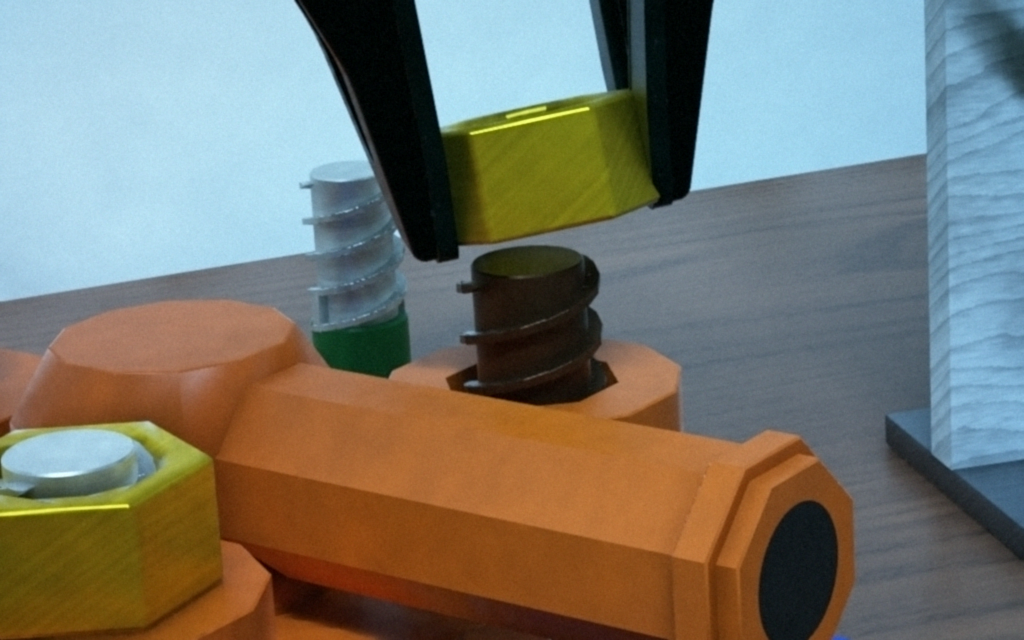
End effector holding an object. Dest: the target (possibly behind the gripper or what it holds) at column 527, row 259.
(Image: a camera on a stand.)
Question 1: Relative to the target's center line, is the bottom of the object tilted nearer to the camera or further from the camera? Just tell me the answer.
nearer
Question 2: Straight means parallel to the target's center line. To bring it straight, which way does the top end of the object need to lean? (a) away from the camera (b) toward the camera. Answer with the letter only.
b
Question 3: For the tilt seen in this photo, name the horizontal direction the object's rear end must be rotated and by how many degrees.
Right, 9°
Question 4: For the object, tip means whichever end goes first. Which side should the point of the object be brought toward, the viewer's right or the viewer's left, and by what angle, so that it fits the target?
The viewer's left, 9°
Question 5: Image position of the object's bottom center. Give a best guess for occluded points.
(550, 223)
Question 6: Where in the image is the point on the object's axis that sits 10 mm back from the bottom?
(535, 153)
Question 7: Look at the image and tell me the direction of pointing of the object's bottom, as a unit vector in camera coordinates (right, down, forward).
[0.21, 0.97, 0.12]
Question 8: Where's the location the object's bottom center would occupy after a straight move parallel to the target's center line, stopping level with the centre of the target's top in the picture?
(552, 255)
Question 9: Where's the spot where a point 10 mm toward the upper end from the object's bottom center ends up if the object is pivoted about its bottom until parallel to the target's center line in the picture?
(546, 154)
